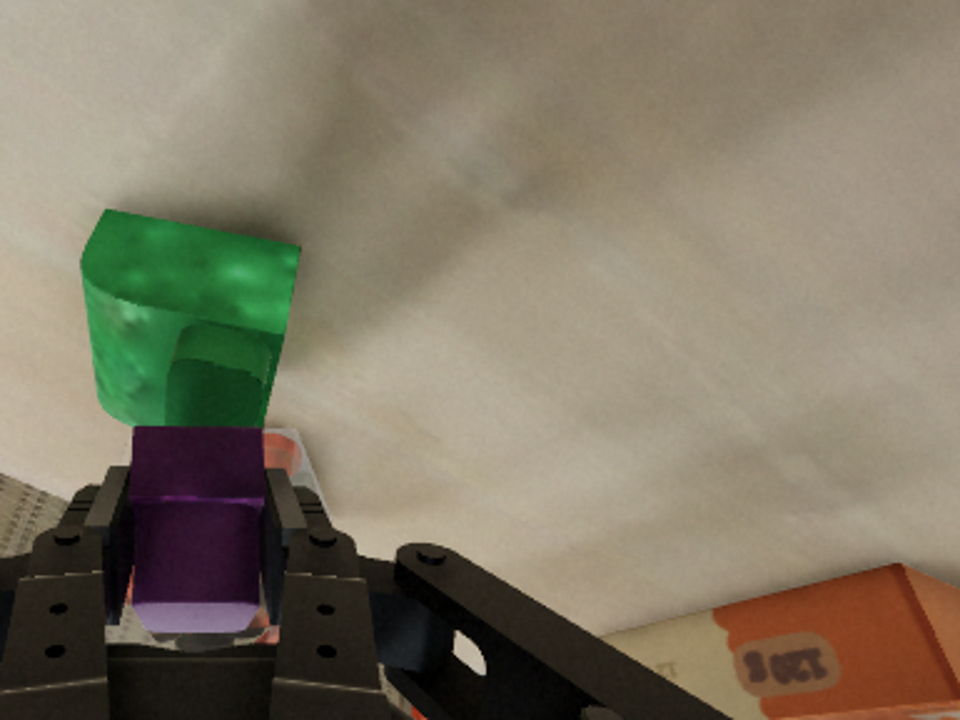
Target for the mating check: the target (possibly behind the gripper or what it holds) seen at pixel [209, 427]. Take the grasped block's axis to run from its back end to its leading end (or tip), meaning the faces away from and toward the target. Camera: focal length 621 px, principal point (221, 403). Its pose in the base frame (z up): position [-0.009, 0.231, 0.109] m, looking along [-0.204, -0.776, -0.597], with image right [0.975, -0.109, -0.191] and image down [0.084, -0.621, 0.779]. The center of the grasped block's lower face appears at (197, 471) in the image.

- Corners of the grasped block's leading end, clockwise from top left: (132, 425), (263, 426), (244, 505), (149, 504)
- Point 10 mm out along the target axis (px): (202, 454)
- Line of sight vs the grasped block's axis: 70°
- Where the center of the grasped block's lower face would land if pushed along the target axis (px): (210, 422)

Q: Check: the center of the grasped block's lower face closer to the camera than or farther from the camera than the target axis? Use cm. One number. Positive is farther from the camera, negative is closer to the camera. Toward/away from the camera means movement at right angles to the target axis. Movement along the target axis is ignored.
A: -0.3

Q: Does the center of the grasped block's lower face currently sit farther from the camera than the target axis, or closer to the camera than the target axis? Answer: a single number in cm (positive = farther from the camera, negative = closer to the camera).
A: -0.3

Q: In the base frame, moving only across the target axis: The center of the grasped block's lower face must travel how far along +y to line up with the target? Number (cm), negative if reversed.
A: -0.3

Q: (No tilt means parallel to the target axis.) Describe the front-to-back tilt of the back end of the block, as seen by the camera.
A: Leaning away from the camera

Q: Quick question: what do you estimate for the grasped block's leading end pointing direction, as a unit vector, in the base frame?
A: [-0.17, 0.22, -0.96]

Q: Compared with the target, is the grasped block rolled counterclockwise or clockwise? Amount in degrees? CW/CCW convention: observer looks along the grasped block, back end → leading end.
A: 1° counterclockwise

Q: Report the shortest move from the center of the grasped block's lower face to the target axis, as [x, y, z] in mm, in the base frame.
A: [-0.6, -2.6, 0.0]

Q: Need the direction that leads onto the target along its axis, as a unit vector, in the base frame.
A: [0.00, 0.00, -1.00]
